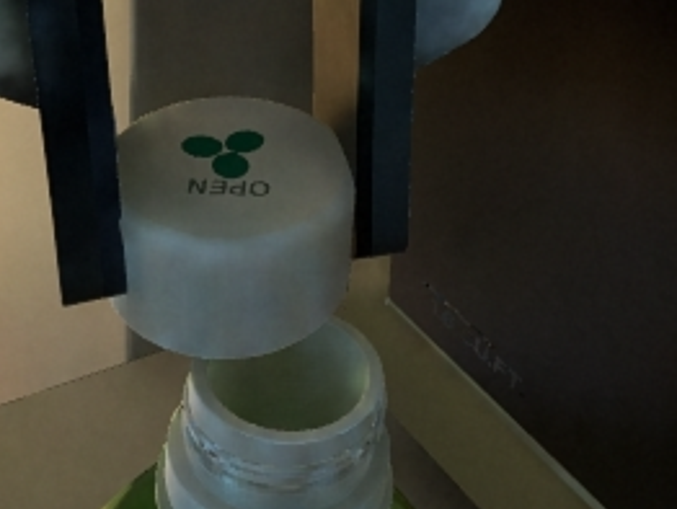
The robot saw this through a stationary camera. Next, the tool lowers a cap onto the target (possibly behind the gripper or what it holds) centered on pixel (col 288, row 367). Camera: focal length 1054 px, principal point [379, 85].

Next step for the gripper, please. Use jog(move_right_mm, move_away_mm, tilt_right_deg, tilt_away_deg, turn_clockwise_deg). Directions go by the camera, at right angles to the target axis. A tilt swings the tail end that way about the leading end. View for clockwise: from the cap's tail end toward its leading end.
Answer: jog(8.6, -2.8, 3, 3, 0)

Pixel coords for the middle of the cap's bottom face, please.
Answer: [229, 273]

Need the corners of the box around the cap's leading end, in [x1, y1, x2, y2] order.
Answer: [105, 197, 348, 364]

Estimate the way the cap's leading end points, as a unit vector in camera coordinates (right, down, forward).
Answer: [-0.08, 0.84, 0.53]

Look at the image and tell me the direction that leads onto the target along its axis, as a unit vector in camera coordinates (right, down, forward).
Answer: [-0.13, 0.87, 0.48]

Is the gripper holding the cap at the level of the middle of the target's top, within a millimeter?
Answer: No

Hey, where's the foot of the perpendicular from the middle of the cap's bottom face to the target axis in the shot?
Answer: [297, 293]

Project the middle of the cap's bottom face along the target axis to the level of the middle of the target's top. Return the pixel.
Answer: [223, 347]
